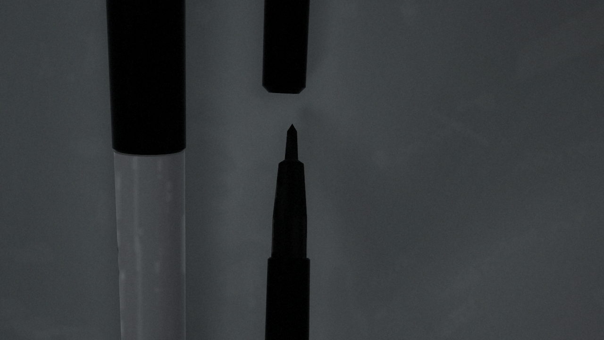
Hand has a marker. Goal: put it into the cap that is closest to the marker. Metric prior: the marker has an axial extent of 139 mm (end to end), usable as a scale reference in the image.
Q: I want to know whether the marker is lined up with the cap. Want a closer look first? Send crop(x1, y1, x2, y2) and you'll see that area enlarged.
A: crop(180, 70, 360, 250)
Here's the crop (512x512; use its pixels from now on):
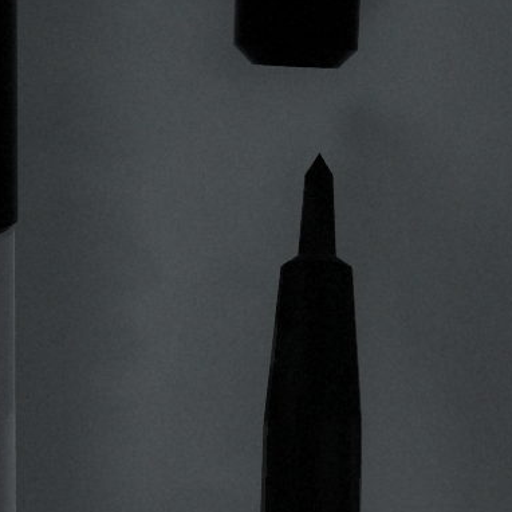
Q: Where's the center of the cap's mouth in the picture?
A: (295, 65)
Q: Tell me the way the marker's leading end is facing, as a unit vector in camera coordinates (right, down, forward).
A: [0.02, -0.98, 0.21]
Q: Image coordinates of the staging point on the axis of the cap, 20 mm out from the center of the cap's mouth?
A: (286, 304)
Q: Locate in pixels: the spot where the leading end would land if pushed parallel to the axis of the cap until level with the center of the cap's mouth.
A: (323, 66)
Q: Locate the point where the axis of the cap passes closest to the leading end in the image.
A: (291, 153)
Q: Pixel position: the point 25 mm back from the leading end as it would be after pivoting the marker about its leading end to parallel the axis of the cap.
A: (307, 433)
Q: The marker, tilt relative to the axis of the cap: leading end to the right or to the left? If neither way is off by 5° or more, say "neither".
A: neither
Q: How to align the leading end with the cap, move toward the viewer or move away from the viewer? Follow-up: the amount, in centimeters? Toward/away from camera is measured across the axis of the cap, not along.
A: Hard to tell from this view: somewhere between 0.7 cm toward and 1.3 cm away. A closer look or another angle would help.
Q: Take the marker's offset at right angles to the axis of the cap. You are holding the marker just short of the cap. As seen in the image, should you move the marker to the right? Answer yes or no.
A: No
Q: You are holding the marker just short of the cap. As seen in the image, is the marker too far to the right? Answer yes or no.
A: Yes
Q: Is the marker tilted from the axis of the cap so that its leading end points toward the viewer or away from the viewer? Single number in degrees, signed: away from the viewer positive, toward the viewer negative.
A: 24
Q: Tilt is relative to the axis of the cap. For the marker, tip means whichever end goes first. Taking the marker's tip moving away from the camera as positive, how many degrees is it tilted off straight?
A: 24°
